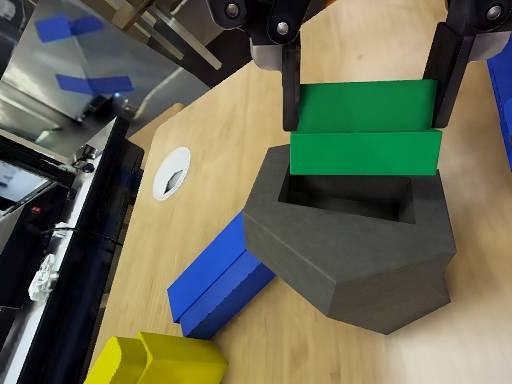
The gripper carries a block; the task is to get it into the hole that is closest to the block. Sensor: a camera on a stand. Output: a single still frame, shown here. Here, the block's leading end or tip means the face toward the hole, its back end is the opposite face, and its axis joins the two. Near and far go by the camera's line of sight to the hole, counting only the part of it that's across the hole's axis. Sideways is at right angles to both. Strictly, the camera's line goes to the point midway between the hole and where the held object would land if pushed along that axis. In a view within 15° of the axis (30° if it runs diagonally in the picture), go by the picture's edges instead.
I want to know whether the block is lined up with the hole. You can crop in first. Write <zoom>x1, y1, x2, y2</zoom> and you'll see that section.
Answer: <zoom>210, 0, 480, 270</zoom>
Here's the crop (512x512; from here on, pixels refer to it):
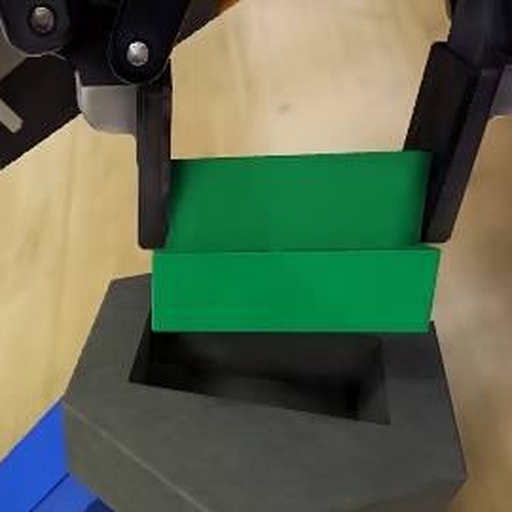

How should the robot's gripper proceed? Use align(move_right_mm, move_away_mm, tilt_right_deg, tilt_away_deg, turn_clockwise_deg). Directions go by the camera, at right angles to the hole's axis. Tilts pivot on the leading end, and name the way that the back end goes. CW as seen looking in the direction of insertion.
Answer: align(-2.1, -3.0, 8, -24, 8)

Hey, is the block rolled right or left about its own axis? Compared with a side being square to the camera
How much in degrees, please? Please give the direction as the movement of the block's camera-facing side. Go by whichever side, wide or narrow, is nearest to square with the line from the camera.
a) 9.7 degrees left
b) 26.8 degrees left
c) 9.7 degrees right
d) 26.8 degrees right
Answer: c

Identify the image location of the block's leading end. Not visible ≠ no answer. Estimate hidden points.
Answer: (275, 315)

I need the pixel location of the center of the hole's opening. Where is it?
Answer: (257, 358)

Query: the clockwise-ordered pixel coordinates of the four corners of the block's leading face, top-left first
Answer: (155, 302), (384, 301), (429, 332), (151, 331)

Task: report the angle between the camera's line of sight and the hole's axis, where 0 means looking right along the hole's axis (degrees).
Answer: 47.6 degrees

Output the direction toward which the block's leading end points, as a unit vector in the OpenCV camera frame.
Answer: [0.04, 0.94, 0.33]

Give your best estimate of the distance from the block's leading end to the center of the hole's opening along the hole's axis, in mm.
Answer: 13 mm

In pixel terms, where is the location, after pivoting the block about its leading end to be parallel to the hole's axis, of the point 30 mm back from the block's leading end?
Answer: (299, 212)

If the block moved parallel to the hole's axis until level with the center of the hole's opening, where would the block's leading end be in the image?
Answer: (266, 353)

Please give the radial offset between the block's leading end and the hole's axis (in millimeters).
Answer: 4 mm
